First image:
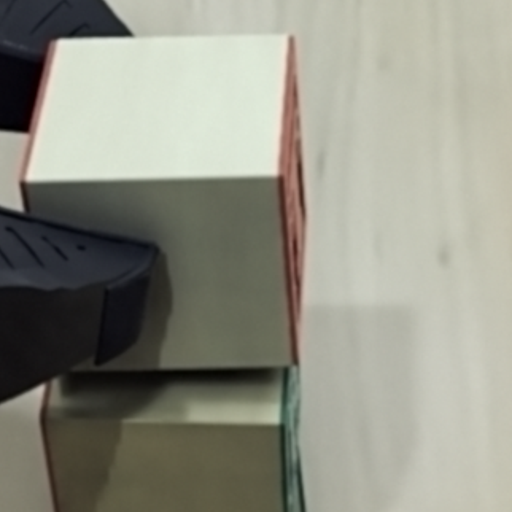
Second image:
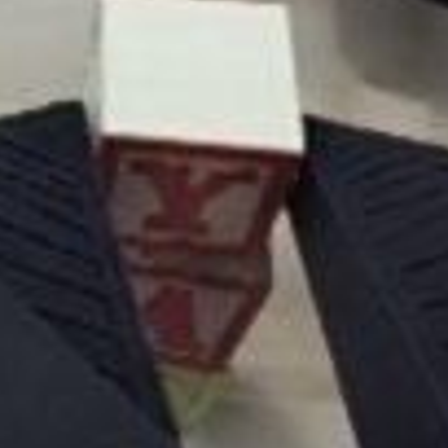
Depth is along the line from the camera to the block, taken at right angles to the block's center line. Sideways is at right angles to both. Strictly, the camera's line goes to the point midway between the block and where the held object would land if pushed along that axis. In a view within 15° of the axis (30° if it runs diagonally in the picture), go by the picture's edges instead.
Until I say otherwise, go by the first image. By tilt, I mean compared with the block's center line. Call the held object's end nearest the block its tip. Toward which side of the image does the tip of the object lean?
Right
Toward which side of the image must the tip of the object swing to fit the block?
Left
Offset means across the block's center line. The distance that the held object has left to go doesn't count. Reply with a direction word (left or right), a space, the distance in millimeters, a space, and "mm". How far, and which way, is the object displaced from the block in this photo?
right 1.9 mm
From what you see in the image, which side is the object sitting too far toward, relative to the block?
The right
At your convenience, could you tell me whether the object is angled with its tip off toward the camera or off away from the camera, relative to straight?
Toward
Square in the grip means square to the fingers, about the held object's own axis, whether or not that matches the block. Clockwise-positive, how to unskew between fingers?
-4°
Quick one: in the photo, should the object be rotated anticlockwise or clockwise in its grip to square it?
It should be rotated anticlockwise in its grip.
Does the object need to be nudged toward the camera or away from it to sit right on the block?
Toward it
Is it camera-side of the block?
No.
